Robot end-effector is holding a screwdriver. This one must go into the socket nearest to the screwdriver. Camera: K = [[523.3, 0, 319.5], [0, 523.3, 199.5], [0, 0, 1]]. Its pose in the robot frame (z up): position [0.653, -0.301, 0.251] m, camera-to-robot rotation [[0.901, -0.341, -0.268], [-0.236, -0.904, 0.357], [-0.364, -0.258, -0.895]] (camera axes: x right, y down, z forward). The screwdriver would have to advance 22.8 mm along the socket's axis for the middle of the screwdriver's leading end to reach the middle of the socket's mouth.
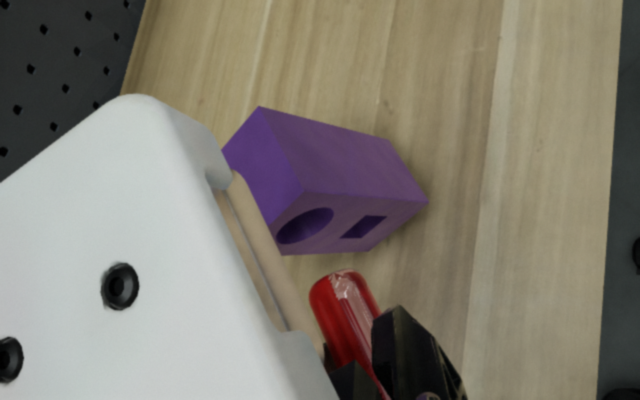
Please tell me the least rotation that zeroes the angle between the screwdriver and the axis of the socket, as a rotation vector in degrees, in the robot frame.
[2, 0, 2]
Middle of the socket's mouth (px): [305, 226]

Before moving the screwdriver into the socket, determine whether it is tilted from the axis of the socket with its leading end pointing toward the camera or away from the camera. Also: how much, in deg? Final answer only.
Away, 1.2 degrees

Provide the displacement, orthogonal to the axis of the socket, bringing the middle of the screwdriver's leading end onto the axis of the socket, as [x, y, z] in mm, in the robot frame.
[0.2, 0.0, 0.0]

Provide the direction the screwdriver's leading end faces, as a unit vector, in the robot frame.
[-0.19, 0.98, -0.03]
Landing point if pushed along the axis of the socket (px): [304, 226]
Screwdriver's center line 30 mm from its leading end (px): [367, 356]
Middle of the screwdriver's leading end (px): [331, 278]
